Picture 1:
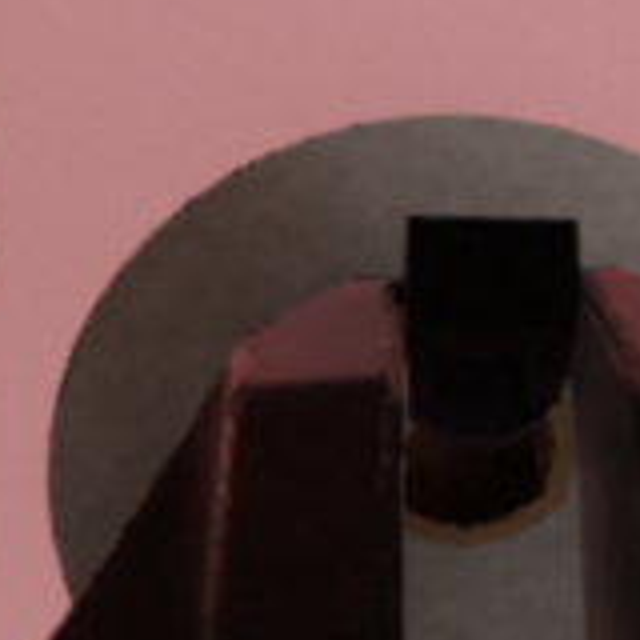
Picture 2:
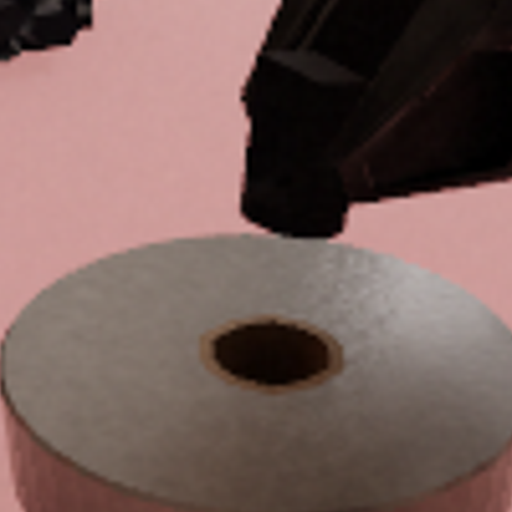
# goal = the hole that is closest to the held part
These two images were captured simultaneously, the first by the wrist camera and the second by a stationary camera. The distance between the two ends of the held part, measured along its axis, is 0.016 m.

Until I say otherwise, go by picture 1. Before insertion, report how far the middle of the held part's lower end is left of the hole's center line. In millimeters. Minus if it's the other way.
-0.4
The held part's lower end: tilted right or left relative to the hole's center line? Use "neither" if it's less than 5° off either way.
neither
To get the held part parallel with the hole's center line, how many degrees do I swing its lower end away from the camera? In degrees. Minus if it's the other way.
-8
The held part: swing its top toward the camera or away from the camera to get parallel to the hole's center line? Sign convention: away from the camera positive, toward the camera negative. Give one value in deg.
8
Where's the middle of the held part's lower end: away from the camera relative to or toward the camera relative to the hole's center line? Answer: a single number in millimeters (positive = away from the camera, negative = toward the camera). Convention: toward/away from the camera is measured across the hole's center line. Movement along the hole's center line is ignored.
-2.2
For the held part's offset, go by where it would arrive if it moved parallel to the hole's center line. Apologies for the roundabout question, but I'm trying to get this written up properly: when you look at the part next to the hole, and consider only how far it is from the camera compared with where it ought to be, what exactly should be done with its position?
Move it farther from the camera
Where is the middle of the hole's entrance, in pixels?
(462, 441)
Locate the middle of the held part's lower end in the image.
(476, 369)
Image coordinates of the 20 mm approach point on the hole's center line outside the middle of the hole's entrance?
(476, 302)
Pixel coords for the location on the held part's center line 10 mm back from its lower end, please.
(486, 312)
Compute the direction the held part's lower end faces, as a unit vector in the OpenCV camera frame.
[0.02, 0.49, 0.87]
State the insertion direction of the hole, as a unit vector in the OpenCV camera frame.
[0.02, 0.62, 0.79]
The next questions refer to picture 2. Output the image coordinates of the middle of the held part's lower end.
(291, 223)
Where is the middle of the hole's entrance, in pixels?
(271, 352)
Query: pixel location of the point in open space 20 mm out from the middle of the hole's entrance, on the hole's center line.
(277, 184)
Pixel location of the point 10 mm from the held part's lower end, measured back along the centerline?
(306, 128)
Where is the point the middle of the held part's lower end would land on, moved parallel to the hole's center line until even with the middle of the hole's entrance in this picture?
(286, 346)
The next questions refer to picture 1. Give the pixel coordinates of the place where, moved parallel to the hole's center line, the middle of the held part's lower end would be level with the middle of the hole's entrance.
(465, 469)
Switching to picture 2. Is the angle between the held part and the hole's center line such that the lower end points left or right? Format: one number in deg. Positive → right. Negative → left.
-6
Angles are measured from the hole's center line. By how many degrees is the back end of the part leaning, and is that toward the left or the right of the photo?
6°, toward the right.
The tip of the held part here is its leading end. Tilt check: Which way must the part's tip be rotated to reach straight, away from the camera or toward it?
The tip must be rotated 6° away from the camera.
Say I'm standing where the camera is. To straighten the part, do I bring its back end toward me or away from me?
Toward
